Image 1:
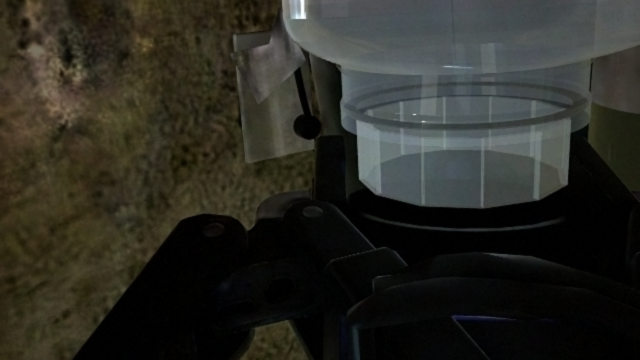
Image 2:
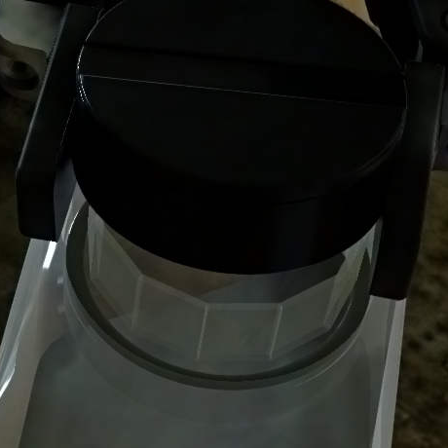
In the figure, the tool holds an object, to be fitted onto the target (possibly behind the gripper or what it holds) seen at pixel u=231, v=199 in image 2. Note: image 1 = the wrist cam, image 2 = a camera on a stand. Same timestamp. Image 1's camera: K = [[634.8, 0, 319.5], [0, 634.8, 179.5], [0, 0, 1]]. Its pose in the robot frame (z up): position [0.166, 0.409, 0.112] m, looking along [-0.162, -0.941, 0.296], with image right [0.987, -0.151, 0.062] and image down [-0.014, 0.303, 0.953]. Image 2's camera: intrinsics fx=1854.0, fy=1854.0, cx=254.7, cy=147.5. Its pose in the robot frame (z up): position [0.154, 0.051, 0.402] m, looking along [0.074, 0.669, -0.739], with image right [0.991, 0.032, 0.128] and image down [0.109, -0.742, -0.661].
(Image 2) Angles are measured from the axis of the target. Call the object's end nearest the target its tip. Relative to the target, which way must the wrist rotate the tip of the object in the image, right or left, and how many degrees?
Left, 2 degrees
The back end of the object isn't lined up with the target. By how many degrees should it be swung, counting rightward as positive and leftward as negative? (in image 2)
+2°
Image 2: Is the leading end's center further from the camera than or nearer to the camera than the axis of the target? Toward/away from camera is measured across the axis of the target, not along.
further
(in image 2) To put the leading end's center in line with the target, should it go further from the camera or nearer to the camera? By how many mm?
3.9 mm nearer
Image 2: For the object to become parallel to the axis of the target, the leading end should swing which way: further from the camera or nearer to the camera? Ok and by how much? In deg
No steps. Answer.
6 degrees further
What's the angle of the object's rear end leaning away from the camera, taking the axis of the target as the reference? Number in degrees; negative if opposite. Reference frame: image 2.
6
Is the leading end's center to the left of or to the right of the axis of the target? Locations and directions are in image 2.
left
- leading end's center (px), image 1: (458, 200)
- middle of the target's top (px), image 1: (460, 173)
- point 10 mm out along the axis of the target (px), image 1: (460, 212)
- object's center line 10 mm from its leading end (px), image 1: (457, 240)
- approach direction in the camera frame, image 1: [-0.06, -0.95, -0.30]
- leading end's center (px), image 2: (232, 160)
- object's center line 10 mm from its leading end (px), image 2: (238, 117)
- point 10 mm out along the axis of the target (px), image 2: (238, 161)
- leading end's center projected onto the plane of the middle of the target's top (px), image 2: (228, 181)
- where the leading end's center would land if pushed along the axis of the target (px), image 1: (458, 178)
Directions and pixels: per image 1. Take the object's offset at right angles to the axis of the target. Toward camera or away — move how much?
4.1 mm away from the camera.
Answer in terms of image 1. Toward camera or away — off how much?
4.1 mm toward the camera.
